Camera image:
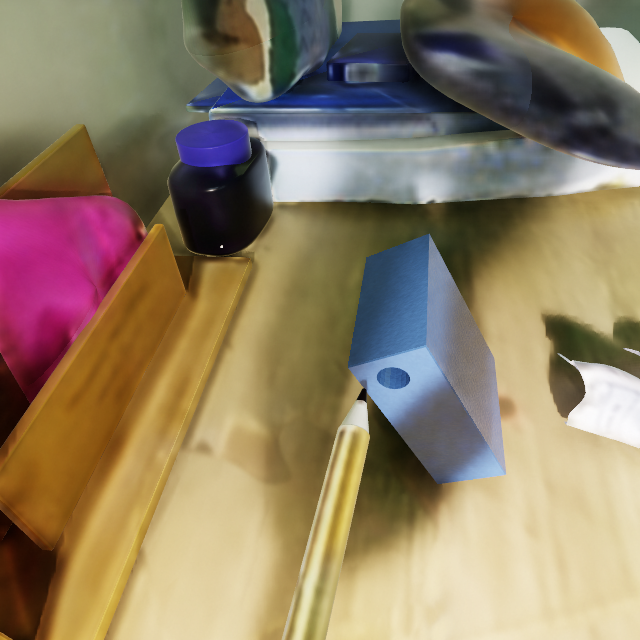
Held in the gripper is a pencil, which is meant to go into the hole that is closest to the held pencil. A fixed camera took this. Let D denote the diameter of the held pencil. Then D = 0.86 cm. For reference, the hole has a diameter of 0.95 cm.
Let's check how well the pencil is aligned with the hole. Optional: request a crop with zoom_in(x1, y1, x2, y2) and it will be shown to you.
zoom_in(300, 350, 460, 510)
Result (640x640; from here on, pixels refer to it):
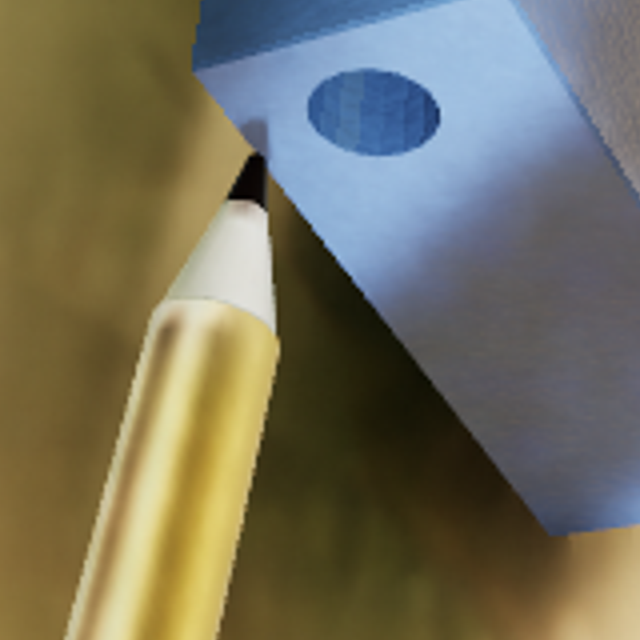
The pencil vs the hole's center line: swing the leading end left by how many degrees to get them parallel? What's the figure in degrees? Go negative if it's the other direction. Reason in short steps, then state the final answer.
Leading end at x=258, y=153
30 mm back along its center line: x=159, y=559
If it were straight, that would be at x=205, y=548
The difference has a component of 45.0 px left
At about 16.87 px/mm, that's 45.0 / 16.87 = 2.7 mm
Its tail end leans asin(2.7 / 30) = 5° that way, so its leading end points right
Answer: +5
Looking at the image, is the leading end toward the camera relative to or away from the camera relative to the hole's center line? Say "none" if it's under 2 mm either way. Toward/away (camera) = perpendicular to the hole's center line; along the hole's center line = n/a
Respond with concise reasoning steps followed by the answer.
Leading end at x=258, y=153, hole at x=373, y=113
Gap along the axis ≈ 5.0 mm
Pushed straight in, it lands at x=266, y=98
Its miss has a component of 1.8 px toward the camera
Scale that way ≈ 9.19 px/mm
Offset = 1.8 / 9.19 = 0.2 mm
Answer: none
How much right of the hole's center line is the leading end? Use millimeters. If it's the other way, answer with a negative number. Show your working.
Leading end at x=258, y=153, hole at x=373, y=113
Gap along the axis ≈ 5.0 mm
Pushed straight in, it lands at x=266, y=98
Its miss has a component of 108.4 px left
Scale that way ≈ 14.22 px/mm
Offset = 108.4 / 14.22 = 7.6 mm
Answer: -7.6
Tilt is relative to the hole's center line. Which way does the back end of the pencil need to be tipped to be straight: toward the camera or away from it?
The back end needs to be tipped toward the camera.
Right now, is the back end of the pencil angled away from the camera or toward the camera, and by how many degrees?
Away from the camera, 5 degrees
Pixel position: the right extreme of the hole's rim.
x=441, y=121
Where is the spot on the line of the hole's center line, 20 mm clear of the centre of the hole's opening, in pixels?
x=352, y=352
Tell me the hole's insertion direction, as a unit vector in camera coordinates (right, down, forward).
[0.17, -0.68, 0.71]
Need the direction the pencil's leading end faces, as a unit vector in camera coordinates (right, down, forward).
[0.25, -0.73, 0.64]
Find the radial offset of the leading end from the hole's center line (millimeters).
7.6 mm
